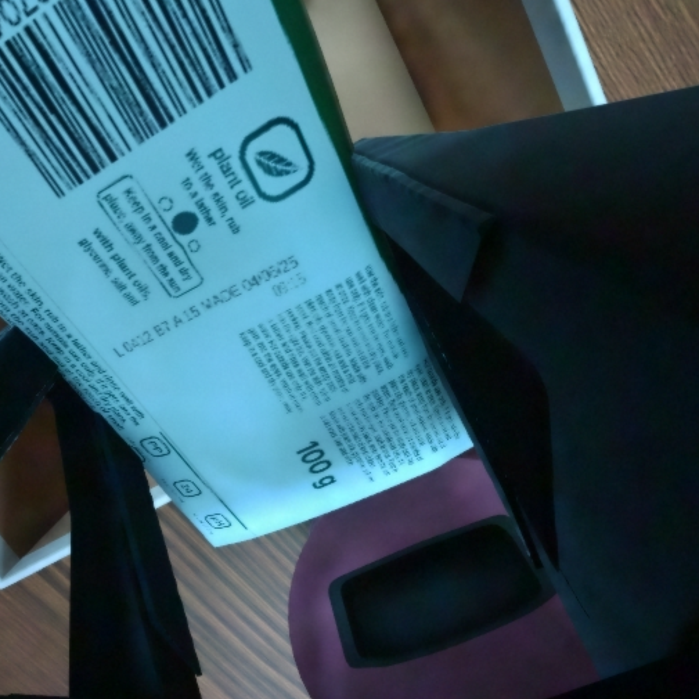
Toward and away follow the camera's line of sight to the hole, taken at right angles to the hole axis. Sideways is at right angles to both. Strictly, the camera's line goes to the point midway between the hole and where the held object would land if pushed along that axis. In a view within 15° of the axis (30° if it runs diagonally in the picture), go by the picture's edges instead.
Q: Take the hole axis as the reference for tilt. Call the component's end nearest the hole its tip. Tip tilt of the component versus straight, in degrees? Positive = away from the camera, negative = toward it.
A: -12°
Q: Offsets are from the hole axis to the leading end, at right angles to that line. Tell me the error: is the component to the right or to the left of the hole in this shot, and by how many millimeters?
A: To the left, 6 millimeters
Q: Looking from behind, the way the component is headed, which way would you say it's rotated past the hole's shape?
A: Clockwise.
